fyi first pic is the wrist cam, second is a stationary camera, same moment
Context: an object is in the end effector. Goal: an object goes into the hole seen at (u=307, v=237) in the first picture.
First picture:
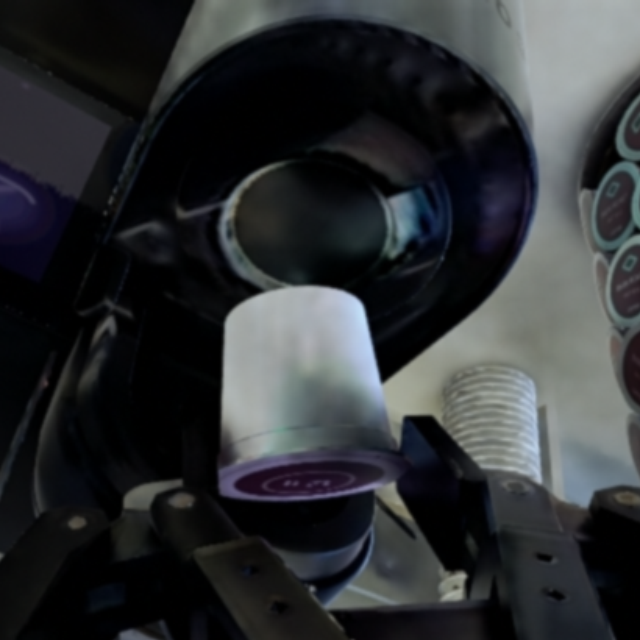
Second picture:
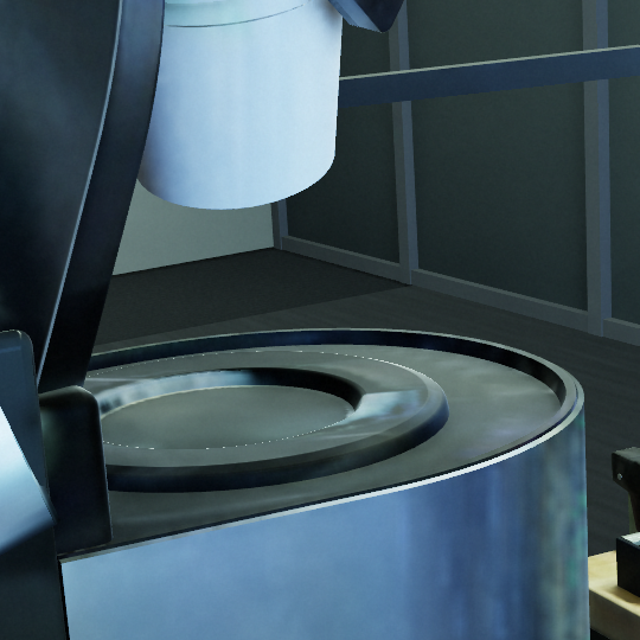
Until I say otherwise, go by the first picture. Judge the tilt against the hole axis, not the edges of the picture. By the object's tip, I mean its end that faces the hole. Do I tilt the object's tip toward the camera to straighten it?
No.
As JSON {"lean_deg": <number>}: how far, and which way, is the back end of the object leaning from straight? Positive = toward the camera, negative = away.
{"lean_deg": -16}
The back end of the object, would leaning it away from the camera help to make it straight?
No
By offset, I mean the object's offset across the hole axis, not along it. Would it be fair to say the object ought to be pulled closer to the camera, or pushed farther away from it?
pushed
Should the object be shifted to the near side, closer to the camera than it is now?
No
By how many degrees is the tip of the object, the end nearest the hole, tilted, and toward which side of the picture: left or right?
14° to the left
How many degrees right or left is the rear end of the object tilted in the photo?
14° right.
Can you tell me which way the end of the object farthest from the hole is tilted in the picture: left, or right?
Right
